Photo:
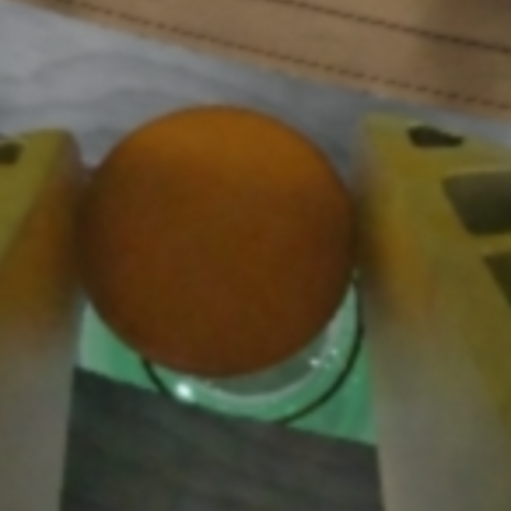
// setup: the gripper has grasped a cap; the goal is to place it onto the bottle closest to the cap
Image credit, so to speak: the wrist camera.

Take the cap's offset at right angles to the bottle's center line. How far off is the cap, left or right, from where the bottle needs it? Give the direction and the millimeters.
4 mm left
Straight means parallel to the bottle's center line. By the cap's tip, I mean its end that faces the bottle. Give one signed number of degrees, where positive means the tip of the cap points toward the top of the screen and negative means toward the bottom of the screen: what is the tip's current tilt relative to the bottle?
4
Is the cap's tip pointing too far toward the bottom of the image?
No
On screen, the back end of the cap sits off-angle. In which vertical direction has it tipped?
Down
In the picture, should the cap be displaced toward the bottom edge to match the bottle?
Yes
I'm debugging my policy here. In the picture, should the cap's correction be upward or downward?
Downward
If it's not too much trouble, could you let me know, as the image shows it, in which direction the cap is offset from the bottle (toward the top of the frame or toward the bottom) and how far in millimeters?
Toward the top of the frame, 6 mm
